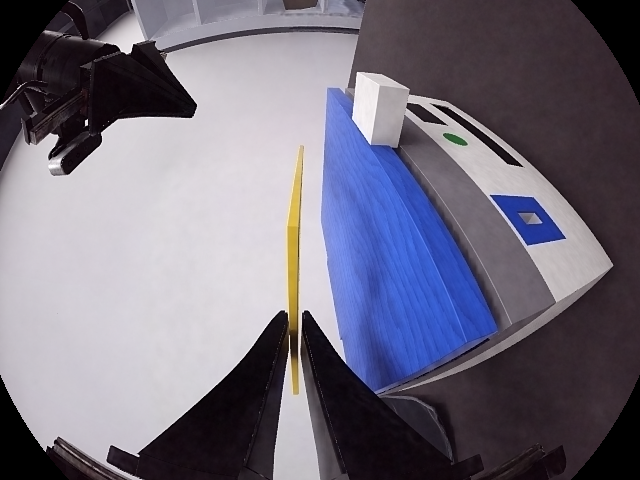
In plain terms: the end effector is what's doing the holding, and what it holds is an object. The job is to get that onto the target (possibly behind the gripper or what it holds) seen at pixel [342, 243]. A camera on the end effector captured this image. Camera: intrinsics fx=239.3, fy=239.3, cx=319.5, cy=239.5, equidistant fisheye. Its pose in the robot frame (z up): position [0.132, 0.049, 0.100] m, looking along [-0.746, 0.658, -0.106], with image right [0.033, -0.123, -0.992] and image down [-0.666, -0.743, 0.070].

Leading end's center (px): (299, 249)
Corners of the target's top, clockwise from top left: (327, 86), (468, 343), (350, 401), (320, 226)
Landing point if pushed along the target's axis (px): (342, 245)
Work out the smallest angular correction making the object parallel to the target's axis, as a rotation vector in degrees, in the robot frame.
[5, -3, 0]
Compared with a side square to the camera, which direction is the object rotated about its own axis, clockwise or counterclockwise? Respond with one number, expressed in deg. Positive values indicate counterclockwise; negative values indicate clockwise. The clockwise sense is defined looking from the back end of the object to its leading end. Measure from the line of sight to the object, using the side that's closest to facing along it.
-33
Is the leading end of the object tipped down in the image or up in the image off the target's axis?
Down
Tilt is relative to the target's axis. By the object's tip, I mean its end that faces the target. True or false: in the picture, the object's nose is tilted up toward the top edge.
False
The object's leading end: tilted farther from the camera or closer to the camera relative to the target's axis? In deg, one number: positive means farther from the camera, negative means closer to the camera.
-1
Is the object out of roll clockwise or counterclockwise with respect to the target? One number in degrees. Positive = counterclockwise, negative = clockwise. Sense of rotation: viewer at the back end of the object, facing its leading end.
+17
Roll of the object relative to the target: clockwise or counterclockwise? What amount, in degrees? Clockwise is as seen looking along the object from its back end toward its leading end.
Counterclockwise, 17°
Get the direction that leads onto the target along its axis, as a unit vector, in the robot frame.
[0.00, 0.00, -1.00]
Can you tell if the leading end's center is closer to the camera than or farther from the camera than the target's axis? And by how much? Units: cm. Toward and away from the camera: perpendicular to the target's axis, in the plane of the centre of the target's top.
Unclear from this view: somewhere between 0.70 cm closer and 0.70 cm farther. I'd look again from closer, or from another side.
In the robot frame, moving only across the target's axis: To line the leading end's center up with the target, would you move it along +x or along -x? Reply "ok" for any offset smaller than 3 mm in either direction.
ok
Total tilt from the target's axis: 6°
